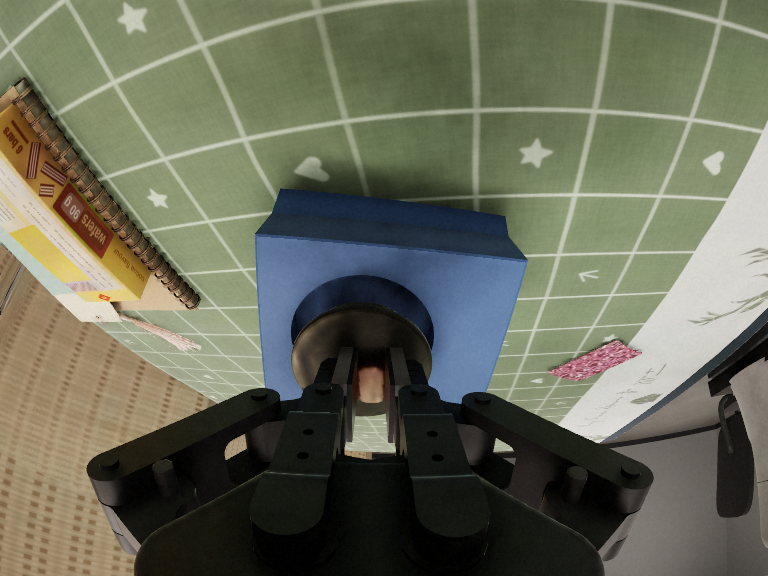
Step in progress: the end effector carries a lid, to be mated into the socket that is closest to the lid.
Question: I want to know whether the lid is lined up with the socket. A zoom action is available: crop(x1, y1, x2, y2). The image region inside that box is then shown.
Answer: crop(220, 160, 500, 440)
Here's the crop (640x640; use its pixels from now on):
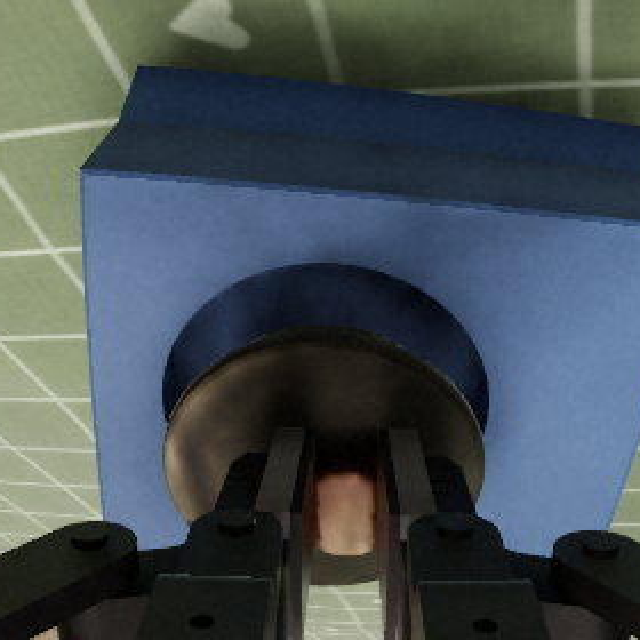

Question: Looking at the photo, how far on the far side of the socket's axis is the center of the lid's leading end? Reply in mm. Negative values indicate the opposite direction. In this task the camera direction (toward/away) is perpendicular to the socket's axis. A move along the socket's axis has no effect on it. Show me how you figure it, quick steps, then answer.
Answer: Leading end at x=325, y=431, socket at x=324, y=411
Gap along the axis ≈ 0.3 mm
Pushed straight in, it lands at x=325, y=430
Its miss has a component of 19.4 px farther from the camera
Scale that way ≈ 4.15 px/mm
Offset = 19.4 / 4.15 = 4.7 mm
Final answer: +4.7

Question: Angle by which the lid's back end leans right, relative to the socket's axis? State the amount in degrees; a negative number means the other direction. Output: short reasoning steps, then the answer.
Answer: Leading end at x=325, y=431
20 mm back along its center line: x=322, y=499
If it were straight, that would be at x=321, y=499
The difference has a component of 0.6 px right
At about 5.68 px/mm, that's 0.6 / 5.68 = 0.1 mm
Its back end leans asin(0.1 / 20) = 0° that way
Final answer: 0

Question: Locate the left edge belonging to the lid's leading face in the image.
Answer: x=199, y=423

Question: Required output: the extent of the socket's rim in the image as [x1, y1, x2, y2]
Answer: [161, 264, 489, 529]

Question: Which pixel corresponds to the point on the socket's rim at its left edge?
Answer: x=162, y=400

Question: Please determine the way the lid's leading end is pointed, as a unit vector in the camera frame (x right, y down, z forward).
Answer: [-0.02, -0.48, 0.88]

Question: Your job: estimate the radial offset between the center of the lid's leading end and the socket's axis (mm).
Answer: 4.7 mm
